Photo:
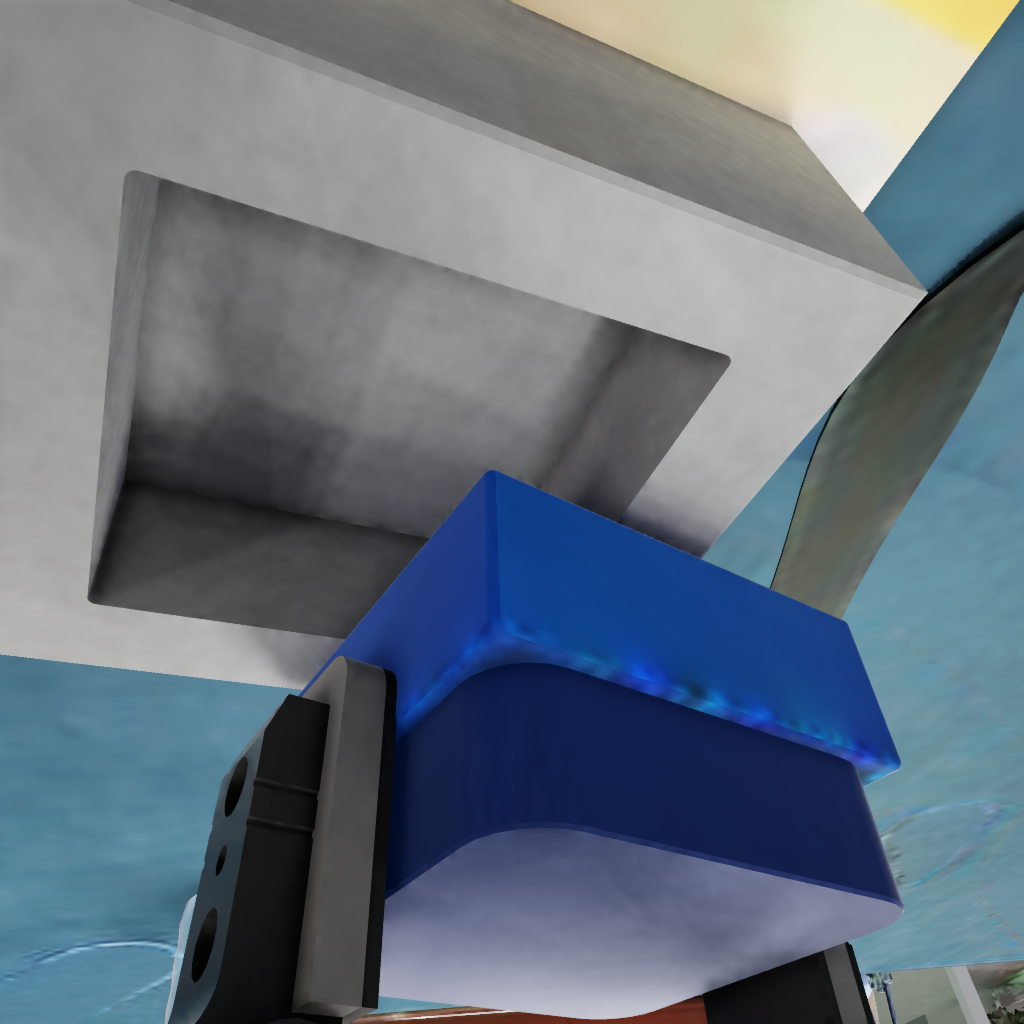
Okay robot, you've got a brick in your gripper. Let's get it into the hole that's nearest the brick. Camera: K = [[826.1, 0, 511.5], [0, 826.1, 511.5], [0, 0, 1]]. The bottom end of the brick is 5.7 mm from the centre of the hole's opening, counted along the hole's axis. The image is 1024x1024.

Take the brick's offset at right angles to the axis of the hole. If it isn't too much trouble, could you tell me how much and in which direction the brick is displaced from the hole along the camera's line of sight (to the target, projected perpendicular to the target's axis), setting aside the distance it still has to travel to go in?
36.0 mm away from the camera
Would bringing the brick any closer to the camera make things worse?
No
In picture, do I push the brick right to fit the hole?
No
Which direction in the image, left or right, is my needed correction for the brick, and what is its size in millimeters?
Left, 22.1 mm
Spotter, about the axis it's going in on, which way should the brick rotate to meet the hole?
Counterclockwise
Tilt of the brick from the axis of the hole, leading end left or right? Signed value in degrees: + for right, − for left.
4
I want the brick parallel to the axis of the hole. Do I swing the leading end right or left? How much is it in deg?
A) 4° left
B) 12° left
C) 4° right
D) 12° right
A
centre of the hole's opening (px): (381, 491)
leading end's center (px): (555, 664)
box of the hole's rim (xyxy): [86, 166, 735, 663]
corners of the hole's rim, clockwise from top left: (124, 166), (735, 357), (516, 663), (86, 603)
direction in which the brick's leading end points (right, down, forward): [-0.04, -0.73, 0.68]
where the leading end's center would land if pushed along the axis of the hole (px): (550, 634)
